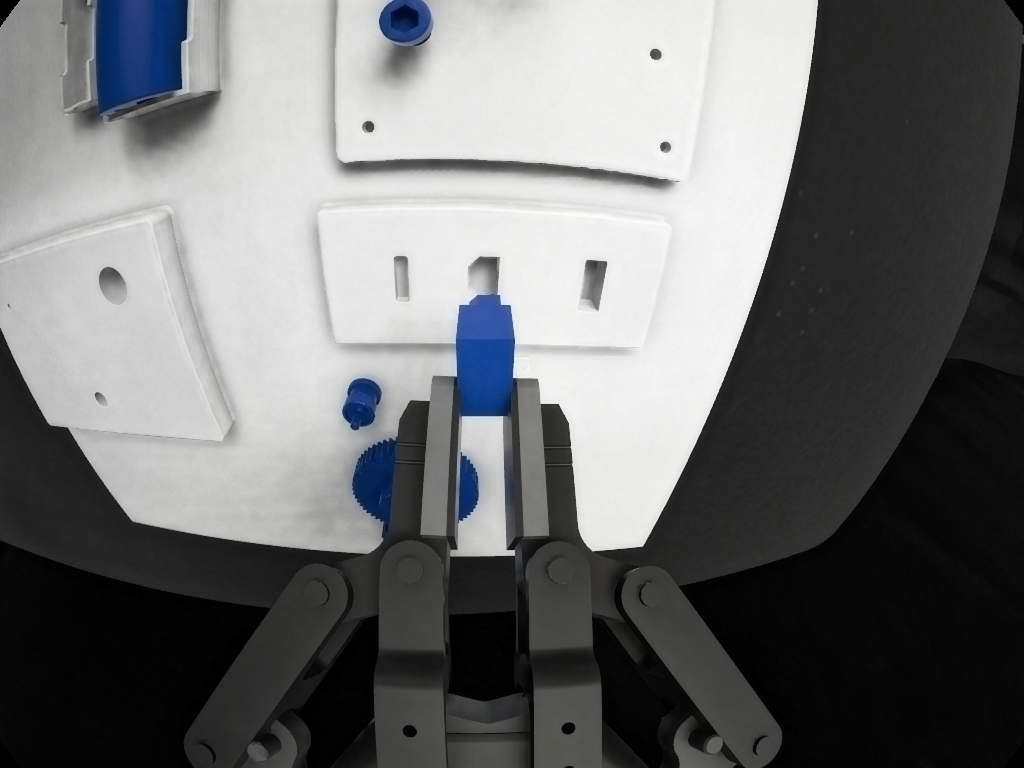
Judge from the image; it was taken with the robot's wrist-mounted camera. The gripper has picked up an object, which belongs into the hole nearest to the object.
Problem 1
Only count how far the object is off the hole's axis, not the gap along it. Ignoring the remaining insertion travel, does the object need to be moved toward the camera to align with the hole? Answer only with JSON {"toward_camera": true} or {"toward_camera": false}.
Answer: {"toward_camera": false}
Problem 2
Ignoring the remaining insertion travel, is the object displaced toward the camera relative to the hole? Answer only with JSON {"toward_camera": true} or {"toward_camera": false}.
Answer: {"toward_camera": true}
